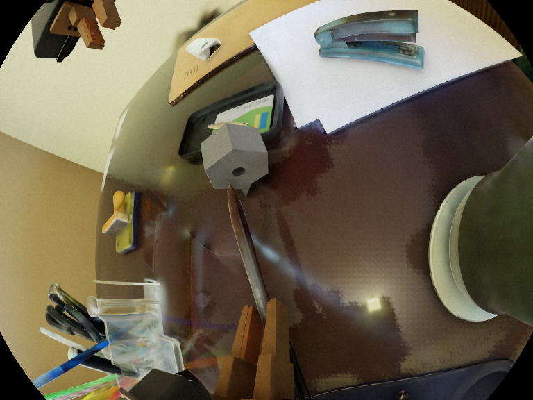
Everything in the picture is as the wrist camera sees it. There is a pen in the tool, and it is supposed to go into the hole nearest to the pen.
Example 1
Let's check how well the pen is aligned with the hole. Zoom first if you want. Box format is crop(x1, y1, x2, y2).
crop(170, 140, 270, 240)
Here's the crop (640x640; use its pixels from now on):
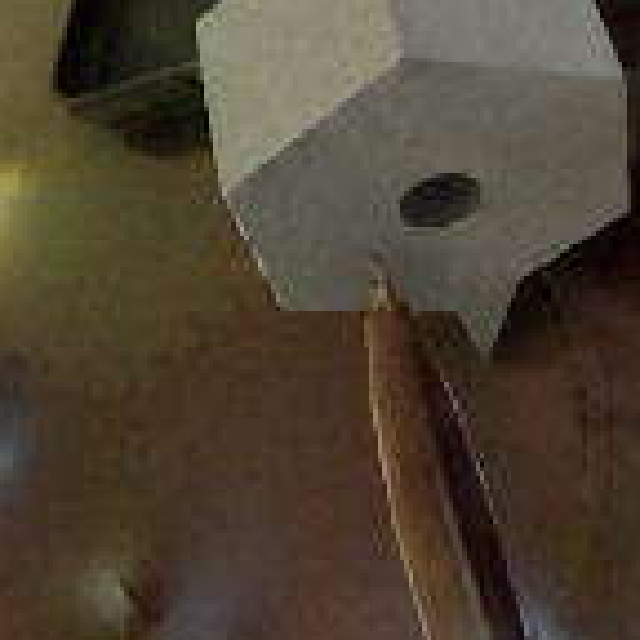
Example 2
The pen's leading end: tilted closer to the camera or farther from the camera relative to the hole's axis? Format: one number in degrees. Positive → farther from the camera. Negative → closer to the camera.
-1
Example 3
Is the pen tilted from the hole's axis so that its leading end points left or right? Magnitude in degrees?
0 degrees
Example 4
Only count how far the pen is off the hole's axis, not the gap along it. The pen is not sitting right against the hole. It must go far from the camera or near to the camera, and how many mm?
Near to the camera, by 3.8 mm.
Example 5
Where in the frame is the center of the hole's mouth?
(441,201)
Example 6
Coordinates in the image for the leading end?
(374,255)
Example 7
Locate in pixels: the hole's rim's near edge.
(435,175)
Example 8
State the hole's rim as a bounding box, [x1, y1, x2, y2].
[398, 173, 484, 227]
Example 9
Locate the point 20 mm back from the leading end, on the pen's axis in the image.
(412,403)
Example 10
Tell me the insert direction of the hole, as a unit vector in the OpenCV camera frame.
[-0.30, -0.85, 0.43]
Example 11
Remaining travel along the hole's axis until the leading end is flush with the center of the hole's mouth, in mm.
2.3 mm
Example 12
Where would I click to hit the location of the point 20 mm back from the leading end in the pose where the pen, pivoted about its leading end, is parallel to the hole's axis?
(411,401)
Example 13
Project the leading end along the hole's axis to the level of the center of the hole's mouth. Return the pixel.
(370,240)
